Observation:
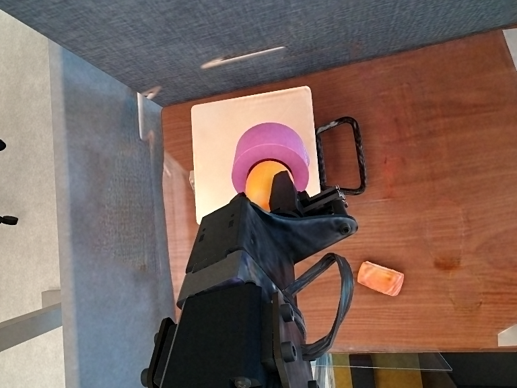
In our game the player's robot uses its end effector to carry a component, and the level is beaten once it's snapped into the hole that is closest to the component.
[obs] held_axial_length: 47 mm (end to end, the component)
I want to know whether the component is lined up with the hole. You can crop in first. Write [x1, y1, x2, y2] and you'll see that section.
[210, 120, 340, 250]
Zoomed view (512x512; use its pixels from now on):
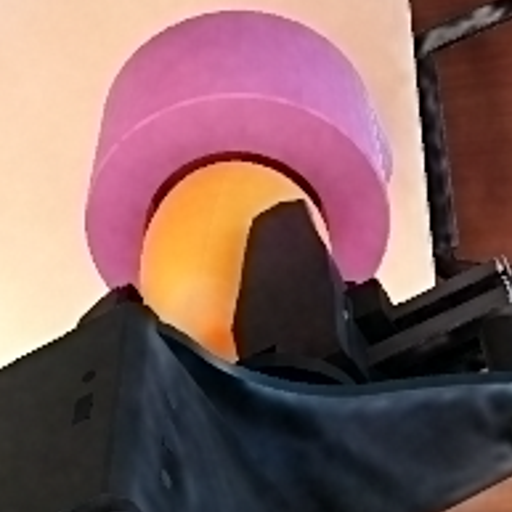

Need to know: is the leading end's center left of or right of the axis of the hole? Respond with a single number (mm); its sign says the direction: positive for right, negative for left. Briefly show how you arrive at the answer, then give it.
Leading end at (240, 249), hole at (236, 231)
Gap along the axis ≈ 6.3 mm
Pushed straight in, it lands at (240, 231)
Its miss has a component of 3.6 px right
Scale that way ≈ 4.87 px/mm
Offset = 3.6 / 4.87 = 0.7 mm
So: 0.7

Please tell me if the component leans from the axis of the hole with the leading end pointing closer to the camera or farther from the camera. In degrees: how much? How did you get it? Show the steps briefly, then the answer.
Leading end at (240, 249)
30 mm back along its center line: (218, 298)
If it were straight, that would be at (240, 345)
The difference has a component of 41.0 px closer to the camera
At about 4.35 px/mm, that's 41.0 / 4.35 = 9.4 mm
Its rear end leans asin(9.4 / 30) = 18° that way, so its leading end points farther from the camera
So: Farther, 18°

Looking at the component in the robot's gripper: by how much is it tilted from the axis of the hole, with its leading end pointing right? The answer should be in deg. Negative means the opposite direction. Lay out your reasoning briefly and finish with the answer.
Leading end at (240, 249)
30 mm back along its center line: (218, 298)
If it were straight, that would be at (240, 345)
The difference has a component of 22.2 px left
At about 5.59 px/mm, that's 22.2 / 5.59 = 4.0 mm
Its rear end leans asin(4.0 / 30) = 8° that way, so its leading end points right
So: 8

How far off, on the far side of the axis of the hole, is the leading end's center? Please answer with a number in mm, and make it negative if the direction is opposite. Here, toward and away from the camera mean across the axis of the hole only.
0.1

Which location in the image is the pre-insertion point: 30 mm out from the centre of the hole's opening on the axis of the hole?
(236, 323)

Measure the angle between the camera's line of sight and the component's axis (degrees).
18°

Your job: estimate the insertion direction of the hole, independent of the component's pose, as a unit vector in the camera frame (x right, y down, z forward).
[0.03, -0.61, 0.79]
